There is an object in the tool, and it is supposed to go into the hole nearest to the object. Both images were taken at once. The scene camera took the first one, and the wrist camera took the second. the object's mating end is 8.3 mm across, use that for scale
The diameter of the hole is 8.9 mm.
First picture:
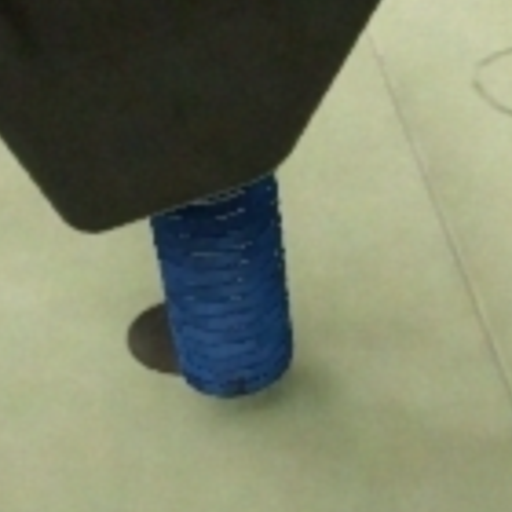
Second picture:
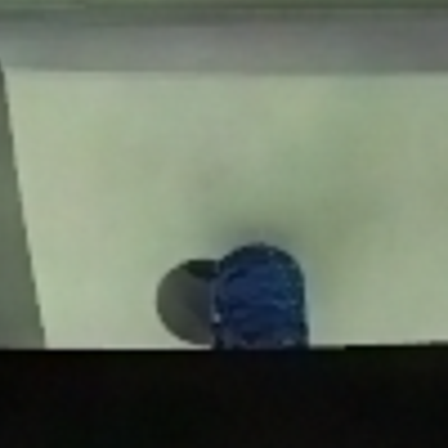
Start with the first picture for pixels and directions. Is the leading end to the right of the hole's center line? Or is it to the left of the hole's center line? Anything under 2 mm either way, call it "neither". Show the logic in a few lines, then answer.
Leading end at (236, 356), hole at (187, 333)
Gap along the axis ≈ 1.5 mm
Pushed straight in, it lands at (236, 372)
Its miss has a component of 46.9 px to the right
Scale that way ≈ 13.61 px/mm
Offset = 46.9 / 13.61 = 3.4 mm
Answer: right
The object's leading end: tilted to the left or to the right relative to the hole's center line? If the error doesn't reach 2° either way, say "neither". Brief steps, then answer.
Leading end at (236, 356)
10 mm back along its center line: (219, 249)
If it were straight, that would be at (233, 240)
The difference has a component of 14.3 px to the left
At about 15.36 px/mm, that's 14.3 / 15.36 = 0.9 mm
Its rear end leans asin(0.9 / 10) = 5° that way, so its leading end points to the right
Answer: right
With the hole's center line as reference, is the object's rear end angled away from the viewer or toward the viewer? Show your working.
If it were straight, the object would be seen about 49° from end-on
It's seen about 45° from end-on
Its rear end leans 49 - 45 = 4° toward the viewer, so its leading end points away from the viewer
Answer: toward
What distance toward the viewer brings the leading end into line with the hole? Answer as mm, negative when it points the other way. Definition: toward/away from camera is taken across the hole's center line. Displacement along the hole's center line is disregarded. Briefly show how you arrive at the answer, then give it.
The first picture: leading end at (236, 356), hole at (187, 333)
The second picture: leading end at (256, 279), hole at (205, 303)
Let g be the gap along the axis, d the offset away from the first picture's camera, and s the offset to the right in the first picture
s ≈ 3.4 mm
In the first picture it looks -1.8 mm out along the axis: 0.77 g + 0.64 d - 0.02 s = -1.8
In the second picture it looks 4.0 mm across the axis (right is positive): -0.99 d - 0.16 s = 4.0
Solving: g = 1.6 mm, d = -4.6 mm
Answer: -4.6
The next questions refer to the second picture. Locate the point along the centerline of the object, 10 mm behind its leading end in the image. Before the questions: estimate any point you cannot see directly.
(259, 339)
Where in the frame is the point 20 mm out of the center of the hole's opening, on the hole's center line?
(185, 409)
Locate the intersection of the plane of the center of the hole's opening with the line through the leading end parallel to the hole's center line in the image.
(257, 272)
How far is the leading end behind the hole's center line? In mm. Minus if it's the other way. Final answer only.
-4.0
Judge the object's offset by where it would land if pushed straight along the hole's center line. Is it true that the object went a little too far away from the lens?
No
